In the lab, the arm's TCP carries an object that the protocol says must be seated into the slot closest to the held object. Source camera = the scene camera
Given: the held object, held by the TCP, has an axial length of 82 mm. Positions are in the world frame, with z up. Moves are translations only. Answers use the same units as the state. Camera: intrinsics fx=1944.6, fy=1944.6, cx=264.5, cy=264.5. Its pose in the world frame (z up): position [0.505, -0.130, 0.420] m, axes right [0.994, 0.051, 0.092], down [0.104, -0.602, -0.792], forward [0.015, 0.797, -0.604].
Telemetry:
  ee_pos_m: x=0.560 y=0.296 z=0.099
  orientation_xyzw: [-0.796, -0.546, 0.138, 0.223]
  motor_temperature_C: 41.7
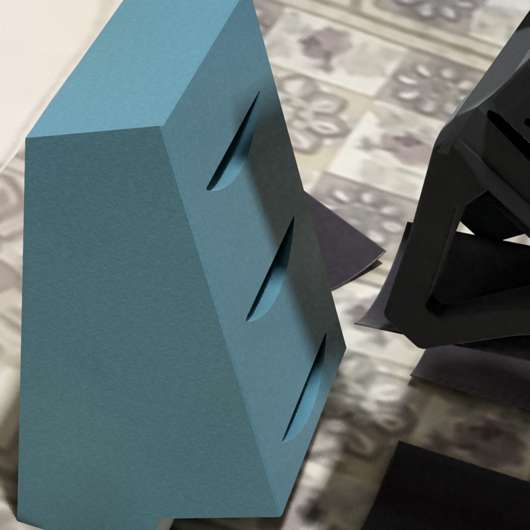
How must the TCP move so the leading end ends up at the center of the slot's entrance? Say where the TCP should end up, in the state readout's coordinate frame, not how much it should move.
x=0.531 y=0.303 z=0.090
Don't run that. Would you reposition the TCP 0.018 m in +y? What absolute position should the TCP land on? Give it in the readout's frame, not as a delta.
x=0.560 y=0.314 z=0.099
